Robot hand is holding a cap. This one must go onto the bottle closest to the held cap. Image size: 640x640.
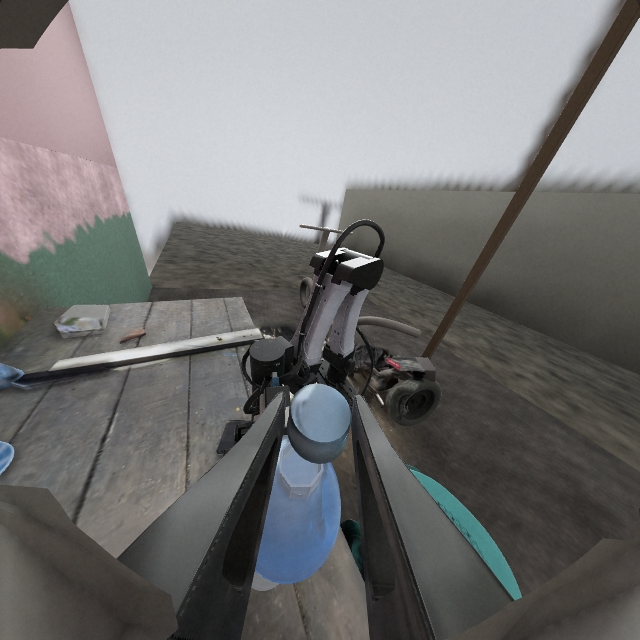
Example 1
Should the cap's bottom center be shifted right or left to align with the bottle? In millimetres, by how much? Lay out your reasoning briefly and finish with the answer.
Bottom at (317, 427), bottle at (302, 459)
Gap along the axis ≈ 29.7 mm
Pushed straight on, it lands at (310, 454)
Its miss has a component of 6.1 px right
Scale that way ≈ 1.62 px/mm
Offset = 6.1 / 1.62 = 3.8 mm
So: 3.8 mm left
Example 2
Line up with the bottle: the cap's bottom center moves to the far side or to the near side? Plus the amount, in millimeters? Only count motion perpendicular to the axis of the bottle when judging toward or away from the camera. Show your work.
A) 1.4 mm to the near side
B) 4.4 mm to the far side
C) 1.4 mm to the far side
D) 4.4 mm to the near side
Bottom at (317, 427), bottle at (302, 459)
Gap along the axis ≈ 29.7 mm
Pushed straight on, it lands at (310, 454)
Its miss has a component of 7.9 px to the far side
Scale that way ≈ 1.8 px/mm
Offset = 7.9 / 1.8 = 4.4 mm
So: D
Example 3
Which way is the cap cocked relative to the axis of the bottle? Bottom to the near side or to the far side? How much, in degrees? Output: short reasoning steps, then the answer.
If it were straight, the cap would be seen about 31° from end-on
It's seen about 24° from end-on
Its top leans 31 - 24 = 7° to the near side, so its bottom points to the far side
So: 7° to the far side
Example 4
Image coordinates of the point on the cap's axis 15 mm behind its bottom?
(321, 414)
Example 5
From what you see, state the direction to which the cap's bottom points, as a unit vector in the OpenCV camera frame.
[-0.15, 0.79, 0.60]
